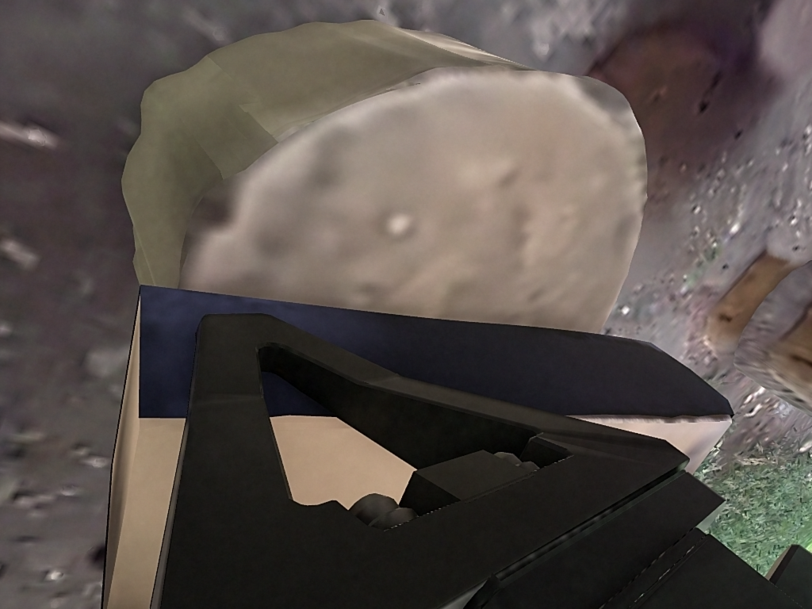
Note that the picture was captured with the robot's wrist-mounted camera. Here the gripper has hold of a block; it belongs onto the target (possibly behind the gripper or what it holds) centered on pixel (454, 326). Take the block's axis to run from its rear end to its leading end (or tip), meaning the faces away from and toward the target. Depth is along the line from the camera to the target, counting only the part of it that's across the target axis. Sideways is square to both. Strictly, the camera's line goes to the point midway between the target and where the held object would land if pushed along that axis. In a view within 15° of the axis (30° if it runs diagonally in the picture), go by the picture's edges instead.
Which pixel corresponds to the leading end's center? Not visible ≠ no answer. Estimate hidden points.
[443, 386]

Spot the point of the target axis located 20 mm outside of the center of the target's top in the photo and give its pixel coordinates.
[490, 363]

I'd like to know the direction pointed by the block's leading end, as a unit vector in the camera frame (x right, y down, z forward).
[-0.41, -0.48, 0.77]

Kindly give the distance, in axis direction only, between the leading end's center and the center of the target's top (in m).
0.0108

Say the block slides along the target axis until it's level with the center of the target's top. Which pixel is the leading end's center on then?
[426, 366]

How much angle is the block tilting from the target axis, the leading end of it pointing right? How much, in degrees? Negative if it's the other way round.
+1

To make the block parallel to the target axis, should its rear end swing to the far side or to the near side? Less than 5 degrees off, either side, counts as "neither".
far side

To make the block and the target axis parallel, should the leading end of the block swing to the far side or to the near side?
near side

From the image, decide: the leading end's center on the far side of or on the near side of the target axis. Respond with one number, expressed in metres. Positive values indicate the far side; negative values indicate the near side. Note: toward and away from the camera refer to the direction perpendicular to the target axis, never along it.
+0.0060

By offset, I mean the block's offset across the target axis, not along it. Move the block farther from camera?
No
